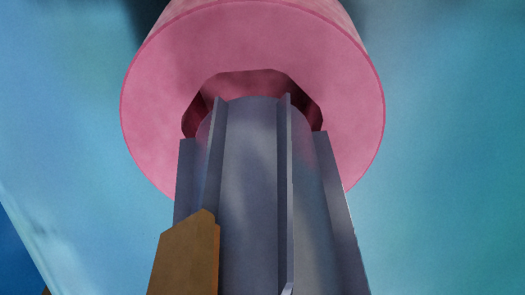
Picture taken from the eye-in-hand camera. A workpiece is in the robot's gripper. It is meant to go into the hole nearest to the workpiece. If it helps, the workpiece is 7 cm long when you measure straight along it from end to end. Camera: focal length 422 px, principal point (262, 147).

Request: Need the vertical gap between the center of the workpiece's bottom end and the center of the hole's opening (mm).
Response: 7.5
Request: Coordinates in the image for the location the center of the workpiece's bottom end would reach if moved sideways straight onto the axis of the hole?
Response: (251, 143)
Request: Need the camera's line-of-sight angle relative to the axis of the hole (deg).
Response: 33
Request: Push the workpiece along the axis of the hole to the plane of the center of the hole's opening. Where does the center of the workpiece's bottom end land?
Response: (254, 130)
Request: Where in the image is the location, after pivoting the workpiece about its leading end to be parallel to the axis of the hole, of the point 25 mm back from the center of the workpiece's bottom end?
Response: (251, 190)
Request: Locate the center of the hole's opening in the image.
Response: (252, 131)
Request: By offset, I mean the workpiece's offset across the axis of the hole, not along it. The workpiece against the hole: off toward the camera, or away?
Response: toward the camera
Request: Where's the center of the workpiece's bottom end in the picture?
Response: (253, 142)
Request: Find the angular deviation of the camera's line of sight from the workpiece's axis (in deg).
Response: 43
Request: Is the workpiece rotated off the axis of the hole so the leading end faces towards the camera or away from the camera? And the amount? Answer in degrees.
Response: 8 deg towards
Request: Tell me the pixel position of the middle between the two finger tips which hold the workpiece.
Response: (269, 270)
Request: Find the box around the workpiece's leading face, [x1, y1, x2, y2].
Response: [195, 95, 311, 181]
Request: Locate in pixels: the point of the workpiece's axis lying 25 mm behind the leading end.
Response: (259, 198)
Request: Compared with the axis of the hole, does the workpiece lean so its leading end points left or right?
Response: Left
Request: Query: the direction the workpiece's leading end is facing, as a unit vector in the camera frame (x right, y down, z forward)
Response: [-0.08, -0.69, 0.72]
